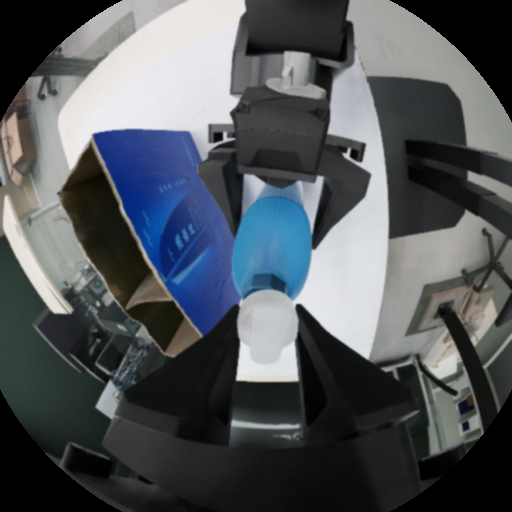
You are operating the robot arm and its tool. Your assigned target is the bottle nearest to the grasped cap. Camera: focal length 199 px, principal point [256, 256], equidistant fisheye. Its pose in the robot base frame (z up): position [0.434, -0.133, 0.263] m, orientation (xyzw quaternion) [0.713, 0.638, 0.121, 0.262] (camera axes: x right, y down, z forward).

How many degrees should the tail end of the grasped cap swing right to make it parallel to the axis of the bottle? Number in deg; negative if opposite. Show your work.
Leading end at [267, 314]
20 mm back along its center line: [267, 337]
If it were straight, that would be at [262, 343]
The difference has a component of 4.0 px right
At about 2.07 px/mm, that's 4.0 / 2.07 = 1.9 mm
Its tail end leans asin(1.9 / 20) = 5° that way, so its leading end points left
Answer: -5
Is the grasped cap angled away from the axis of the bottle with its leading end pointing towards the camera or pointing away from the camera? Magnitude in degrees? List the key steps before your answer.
If it were straight, the grasped cap would be seen about 49° from end-on
It's seen about 35° from end-on
Its tail end leans 49 - 35 = 14° towards the camera, so its leading end points away from the camera
Answer: away, 14°
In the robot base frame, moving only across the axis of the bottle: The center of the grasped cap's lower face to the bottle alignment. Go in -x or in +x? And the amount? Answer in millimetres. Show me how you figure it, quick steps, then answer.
Move right ≈ -3.0 mm, along [0.24, 0.97, 0.00]
Move away from the camera ≈ -3.6 mm, along [0.97, -0.24, 0.00]
x: -3.0 × 0.24 + -3.6 × 0.97 = -4.2 mm
Answer: -x, 4.2 mm
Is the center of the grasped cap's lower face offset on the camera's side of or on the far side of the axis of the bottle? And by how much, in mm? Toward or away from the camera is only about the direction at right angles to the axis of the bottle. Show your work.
Leading end at [267, 314], bottle at [263, 302]
Gap along the axis ≈ 4.9 mm
Pushed straight on, it lands at [268, 307]
Its miss has a component of 4.3 px away from the camera
Scale that way ≈ 1.19 px/mm
Offset = 4.3 / 1.19 = 3.6 mm
Answer: far side, 3.6 mm
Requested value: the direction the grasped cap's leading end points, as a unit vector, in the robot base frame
[0.23, -0.16, -0.96]
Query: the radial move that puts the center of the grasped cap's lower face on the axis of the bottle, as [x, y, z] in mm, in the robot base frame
[-4.2, -2.1, 0.0]
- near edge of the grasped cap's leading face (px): [271, 289]
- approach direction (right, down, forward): [0.16, -0.53, 0.83]
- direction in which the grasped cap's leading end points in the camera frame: [0.04, -0.31, 0.95]
